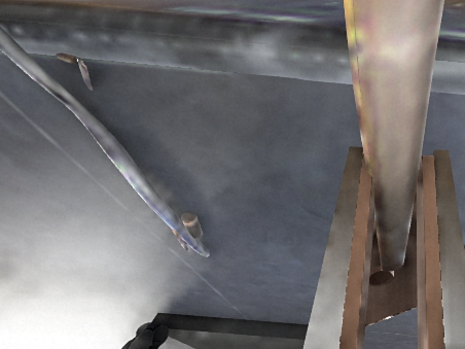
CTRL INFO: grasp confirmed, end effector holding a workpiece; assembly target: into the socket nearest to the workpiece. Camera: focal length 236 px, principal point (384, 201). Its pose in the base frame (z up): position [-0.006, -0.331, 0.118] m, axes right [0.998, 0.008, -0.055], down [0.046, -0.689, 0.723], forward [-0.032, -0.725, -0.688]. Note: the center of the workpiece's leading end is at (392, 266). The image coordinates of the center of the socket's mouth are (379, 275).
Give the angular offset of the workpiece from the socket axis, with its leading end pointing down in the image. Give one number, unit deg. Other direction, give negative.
11
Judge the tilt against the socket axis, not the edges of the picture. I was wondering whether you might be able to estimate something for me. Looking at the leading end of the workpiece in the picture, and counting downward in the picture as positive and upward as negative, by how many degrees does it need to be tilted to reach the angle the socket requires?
-11°
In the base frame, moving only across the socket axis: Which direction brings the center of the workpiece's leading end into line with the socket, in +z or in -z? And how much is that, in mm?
4.2 mm +z
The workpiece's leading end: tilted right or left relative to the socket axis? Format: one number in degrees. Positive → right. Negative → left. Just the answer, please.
1
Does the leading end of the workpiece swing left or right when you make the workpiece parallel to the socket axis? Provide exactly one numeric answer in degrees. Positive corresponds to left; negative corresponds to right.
1
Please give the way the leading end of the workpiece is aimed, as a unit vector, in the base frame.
[0.01, -1.00, -0.08]
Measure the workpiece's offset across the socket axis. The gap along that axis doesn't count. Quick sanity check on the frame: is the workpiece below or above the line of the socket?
Above
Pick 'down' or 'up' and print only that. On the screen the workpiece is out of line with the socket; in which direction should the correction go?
down
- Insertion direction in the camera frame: [-0.01, 0.46, 0.89]
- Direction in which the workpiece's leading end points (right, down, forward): [0.00, 0.63, 0.78]
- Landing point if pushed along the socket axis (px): (392, 266)
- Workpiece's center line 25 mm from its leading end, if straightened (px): (394, 251)
